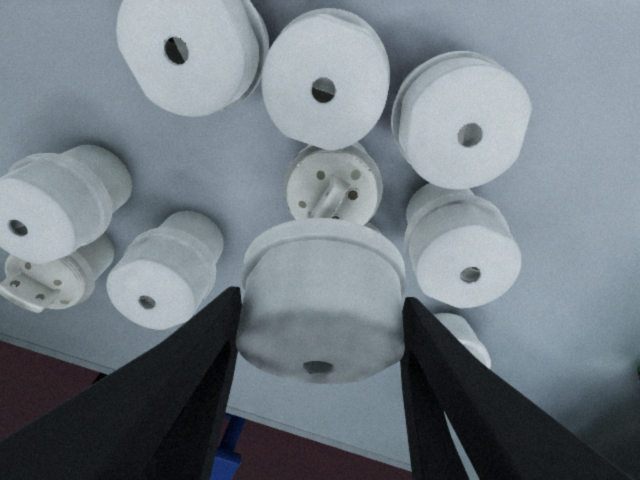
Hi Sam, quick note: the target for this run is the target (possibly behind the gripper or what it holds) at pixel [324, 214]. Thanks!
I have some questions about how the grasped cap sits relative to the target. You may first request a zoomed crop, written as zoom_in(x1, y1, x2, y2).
zoom_in(150, 110, 440, 400)
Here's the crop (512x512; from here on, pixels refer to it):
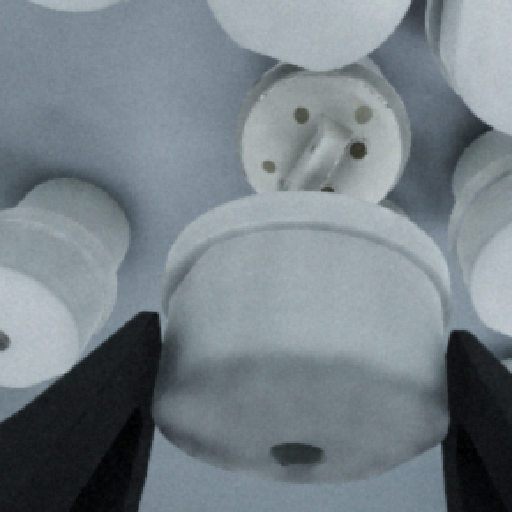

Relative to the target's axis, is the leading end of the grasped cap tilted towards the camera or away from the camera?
Towards

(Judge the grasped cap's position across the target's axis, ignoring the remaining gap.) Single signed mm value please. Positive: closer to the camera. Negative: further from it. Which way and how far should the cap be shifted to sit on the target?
-2

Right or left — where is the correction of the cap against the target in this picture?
Left

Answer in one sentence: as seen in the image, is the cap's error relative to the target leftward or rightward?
Its error is rightward.
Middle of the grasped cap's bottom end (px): (306, 287)
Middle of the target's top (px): (307, 184)
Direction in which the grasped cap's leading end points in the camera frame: [0.05, -0.75, 0.66]
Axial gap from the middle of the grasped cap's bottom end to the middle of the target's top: 45 mm
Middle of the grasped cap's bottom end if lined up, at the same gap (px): (292, 295)
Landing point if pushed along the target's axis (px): (319, 177)
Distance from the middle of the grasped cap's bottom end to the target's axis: 3 mm
